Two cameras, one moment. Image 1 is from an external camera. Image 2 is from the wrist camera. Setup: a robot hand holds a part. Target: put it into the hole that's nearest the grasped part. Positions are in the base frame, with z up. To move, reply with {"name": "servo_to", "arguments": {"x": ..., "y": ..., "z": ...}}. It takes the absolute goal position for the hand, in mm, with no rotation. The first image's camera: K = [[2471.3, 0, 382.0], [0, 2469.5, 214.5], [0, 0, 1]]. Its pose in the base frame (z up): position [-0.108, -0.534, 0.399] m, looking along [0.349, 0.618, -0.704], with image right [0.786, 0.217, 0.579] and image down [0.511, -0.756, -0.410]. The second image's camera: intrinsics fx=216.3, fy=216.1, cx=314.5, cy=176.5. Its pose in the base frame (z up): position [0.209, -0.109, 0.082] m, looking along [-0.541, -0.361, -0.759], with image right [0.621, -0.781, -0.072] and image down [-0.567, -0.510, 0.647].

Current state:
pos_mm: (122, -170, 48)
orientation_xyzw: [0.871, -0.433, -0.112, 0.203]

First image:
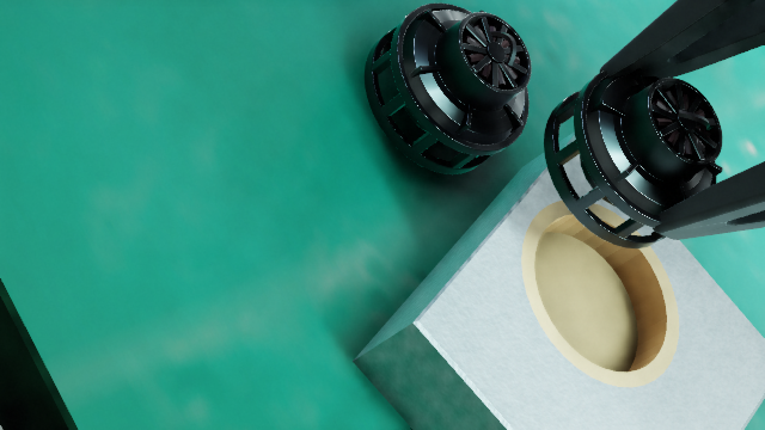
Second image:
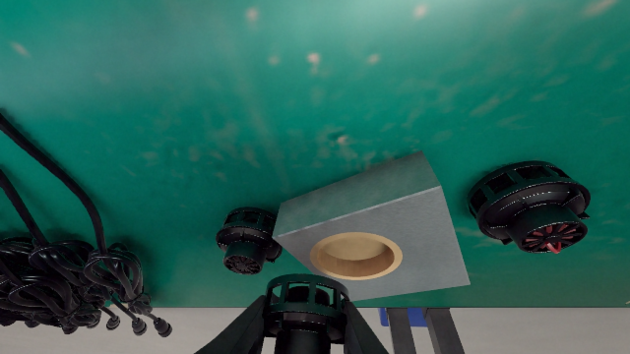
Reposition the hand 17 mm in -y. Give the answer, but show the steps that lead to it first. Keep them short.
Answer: Now at (122, -170, 48)
Move by (0, -17, 0)
x: 122 + 0 = 122
y: -170 - 17 = -187
z: 48 + 0 = 48
Answer: {"name": "servo_to", "arguments": {"x": 122, "y": -187, "z": 48}}

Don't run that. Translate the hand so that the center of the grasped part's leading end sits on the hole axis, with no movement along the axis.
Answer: {"name": "servo_to", "arguments": {"x": 137, "y": -187, "z": 48}}
